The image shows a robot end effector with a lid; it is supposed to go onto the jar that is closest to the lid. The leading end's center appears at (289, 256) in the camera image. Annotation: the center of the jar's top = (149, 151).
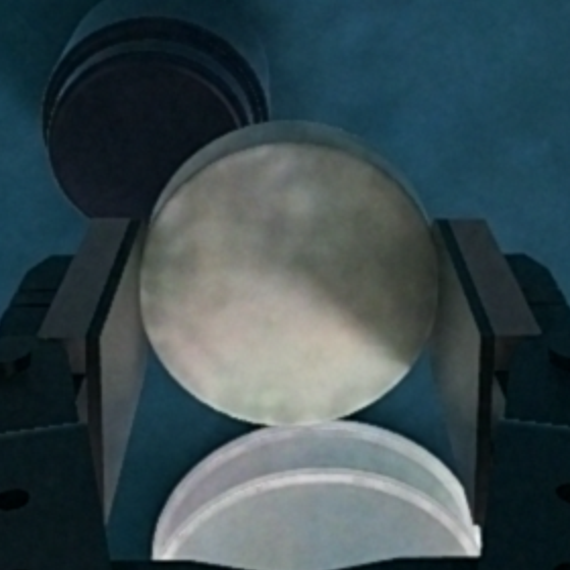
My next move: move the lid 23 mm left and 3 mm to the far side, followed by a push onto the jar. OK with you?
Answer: No. Tilt the lid's tail end 7° to the far side, pivoting on its leading end. Then make that move, and push it straight on.

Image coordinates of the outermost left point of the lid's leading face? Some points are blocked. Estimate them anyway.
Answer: (146, 241)

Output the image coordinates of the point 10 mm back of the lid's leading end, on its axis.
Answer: (289, 288)

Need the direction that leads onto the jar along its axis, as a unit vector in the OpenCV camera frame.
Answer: [-0.04, -0.31, 0.95]

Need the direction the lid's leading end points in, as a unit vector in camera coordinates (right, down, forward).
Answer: [-0.03, -0.18, 0.98]

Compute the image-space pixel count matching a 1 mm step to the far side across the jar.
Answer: 5.4

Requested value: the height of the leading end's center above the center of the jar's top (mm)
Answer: 35 mm

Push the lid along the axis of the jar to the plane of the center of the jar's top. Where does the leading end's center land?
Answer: (287, 149)

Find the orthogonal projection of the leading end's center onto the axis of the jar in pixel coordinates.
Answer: (122, 260)
